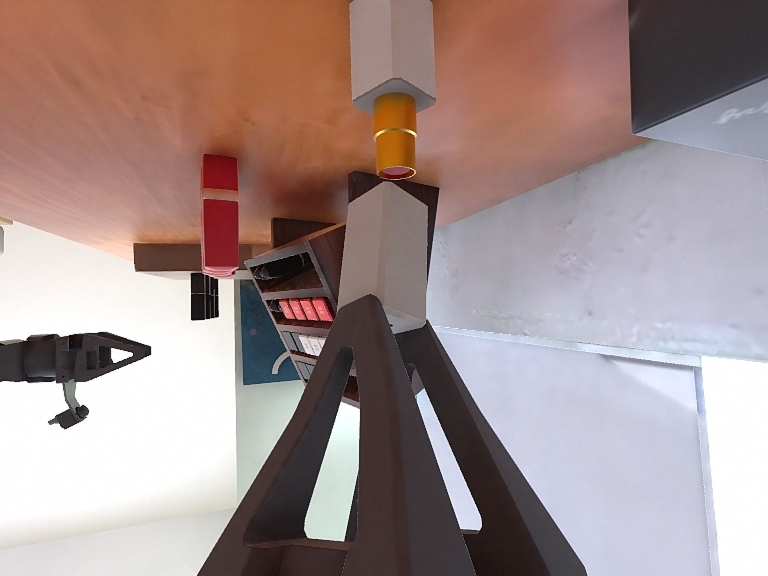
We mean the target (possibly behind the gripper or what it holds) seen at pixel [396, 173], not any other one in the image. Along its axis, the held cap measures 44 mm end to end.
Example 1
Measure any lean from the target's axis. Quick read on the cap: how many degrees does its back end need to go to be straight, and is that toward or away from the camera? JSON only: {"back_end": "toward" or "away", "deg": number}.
{"back_end": "away", "deg": 21}

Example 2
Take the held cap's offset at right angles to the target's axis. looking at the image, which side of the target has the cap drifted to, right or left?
left

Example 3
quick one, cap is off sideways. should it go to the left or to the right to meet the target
to the right

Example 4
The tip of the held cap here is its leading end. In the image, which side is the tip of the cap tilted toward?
Right

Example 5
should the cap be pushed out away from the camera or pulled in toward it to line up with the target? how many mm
pulled in toward the camera, 8.9 mm

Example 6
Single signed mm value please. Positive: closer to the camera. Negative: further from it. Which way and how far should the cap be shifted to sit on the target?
8.9
